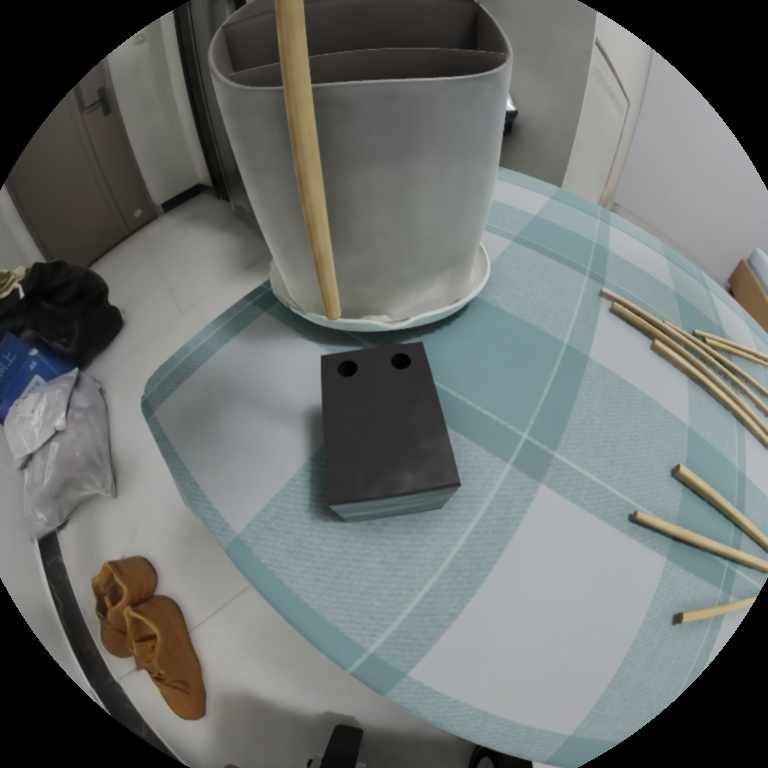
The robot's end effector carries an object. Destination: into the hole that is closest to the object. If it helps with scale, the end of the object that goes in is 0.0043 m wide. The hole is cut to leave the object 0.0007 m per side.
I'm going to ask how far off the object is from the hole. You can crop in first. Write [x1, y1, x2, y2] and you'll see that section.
[250, 200, 460, 410]
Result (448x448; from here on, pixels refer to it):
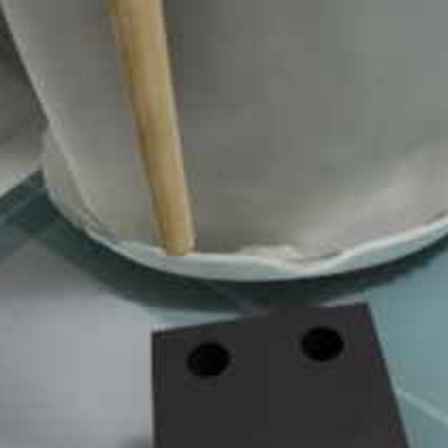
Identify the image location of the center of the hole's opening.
[207, 359]
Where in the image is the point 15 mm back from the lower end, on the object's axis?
[154, 117]
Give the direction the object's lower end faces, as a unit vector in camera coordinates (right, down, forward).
[0.07, 0.72, 0.70]
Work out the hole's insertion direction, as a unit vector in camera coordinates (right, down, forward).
[0.04, 0.55, 0.83]
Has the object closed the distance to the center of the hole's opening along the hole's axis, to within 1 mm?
No
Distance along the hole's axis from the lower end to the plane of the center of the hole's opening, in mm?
20.9 mm
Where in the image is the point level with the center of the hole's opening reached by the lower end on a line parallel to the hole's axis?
[207, 369]
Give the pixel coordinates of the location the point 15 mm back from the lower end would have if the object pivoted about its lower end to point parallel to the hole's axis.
[153, 132]
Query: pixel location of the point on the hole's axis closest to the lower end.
[181, 242]
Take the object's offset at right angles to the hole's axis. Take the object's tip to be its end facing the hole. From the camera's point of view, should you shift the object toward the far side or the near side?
The far side
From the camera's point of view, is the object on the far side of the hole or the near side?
The near side
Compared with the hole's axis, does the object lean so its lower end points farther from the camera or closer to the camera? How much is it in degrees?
12° closer
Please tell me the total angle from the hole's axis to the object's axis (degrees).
12
